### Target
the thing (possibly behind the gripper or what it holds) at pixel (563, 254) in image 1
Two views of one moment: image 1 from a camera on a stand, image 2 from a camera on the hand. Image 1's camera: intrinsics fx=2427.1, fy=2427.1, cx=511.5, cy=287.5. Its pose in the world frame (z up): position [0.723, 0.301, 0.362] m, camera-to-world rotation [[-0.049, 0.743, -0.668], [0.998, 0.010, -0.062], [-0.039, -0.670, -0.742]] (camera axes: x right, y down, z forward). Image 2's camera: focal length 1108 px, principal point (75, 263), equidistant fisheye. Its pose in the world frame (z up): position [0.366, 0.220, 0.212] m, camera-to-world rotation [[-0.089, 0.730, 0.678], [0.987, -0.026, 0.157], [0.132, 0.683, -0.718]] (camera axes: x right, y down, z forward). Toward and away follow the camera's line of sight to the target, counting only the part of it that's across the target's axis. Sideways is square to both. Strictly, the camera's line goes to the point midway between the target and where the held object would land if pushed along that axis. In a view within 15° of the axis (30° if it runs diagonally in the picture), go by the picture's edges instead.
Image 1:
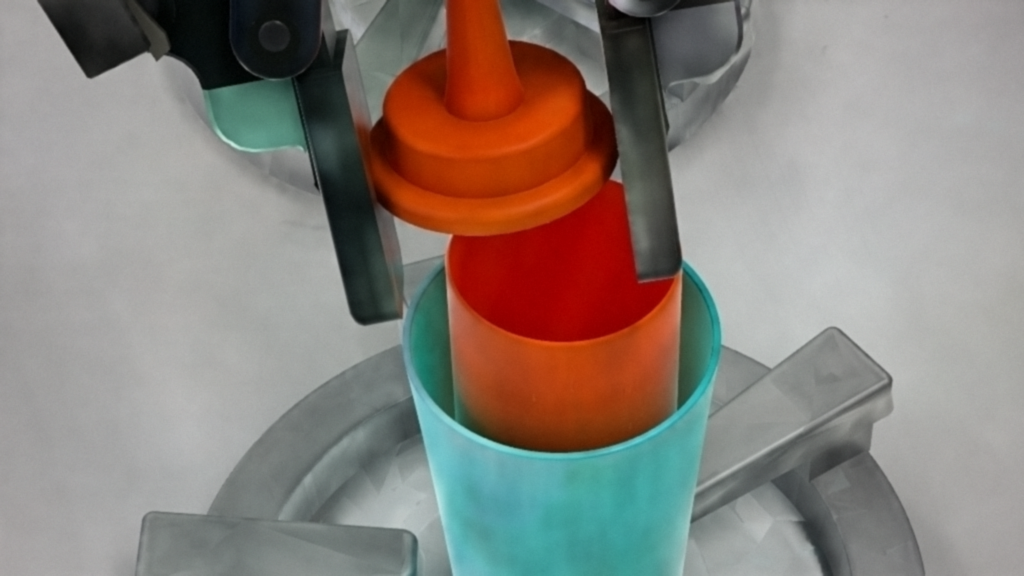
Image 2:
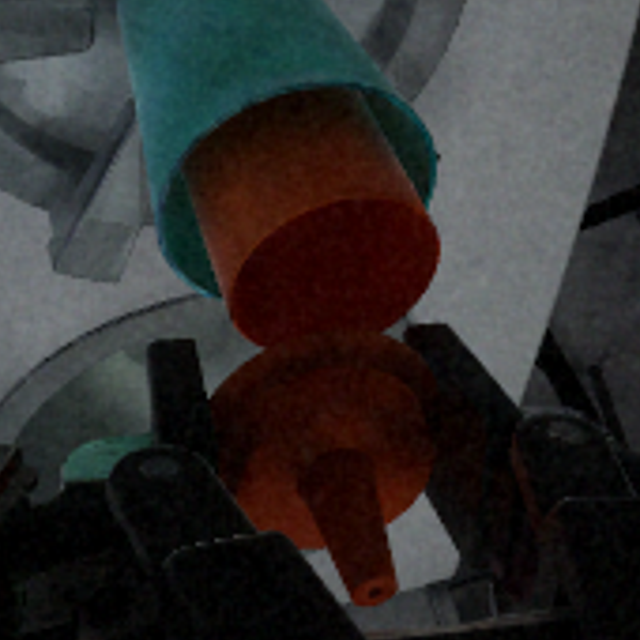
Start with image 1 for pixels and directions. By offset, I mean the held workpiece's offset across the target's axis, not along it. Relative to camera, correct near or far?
Far
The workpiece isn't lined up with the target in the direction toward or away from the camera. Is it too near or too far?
Too near
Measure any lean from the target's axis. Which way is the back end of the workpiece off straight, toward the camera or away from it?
Away from the camera, by 9°.
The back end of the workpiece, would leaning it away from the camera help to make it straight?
No
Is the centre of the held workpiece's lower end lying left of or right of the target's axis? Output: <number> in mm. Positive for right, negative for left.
-9.6
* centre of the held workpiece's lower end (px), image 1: (491, 158)
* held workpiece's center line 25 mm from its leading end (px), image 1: (472, 6)
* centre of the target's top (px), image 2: (336, 282)
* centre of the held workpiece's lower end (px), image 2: (318, 427)
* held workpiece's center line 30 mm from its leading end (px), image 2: (375, 593)
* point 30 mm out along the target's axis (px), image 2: (398, 433)
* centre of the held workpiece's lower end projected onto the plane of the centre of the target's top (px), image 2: (274, 304)
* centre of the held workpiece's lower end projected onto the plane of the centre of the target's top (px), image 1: (499, 276)
